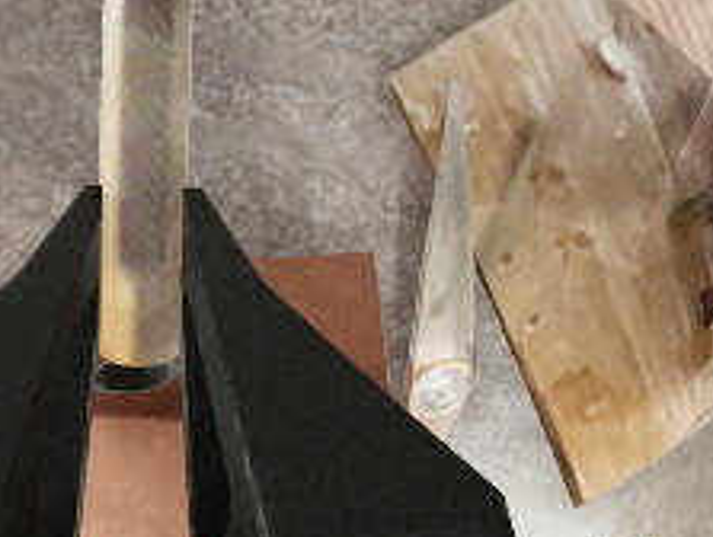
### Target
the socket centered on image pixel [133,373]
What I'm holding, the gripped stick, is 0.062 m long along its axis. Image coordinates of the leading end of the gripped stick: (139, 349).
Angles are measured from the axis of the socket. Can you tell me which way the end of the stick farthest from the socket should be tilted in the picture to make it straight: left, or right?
Left

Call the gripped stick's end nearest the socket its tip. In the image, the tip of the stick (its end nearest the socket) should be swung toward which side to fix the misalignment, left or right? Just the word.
right

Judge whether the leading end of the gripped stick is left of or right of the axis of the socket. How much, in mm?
Right, 1.6 mm

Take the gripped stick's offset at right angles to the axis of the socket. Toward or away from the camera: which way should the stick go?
Away from the camera

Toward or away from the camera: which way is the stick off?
Toward the camera

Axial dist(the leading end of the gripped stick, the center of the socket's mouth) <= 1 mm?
No
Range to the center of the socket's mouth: 13.8 cm
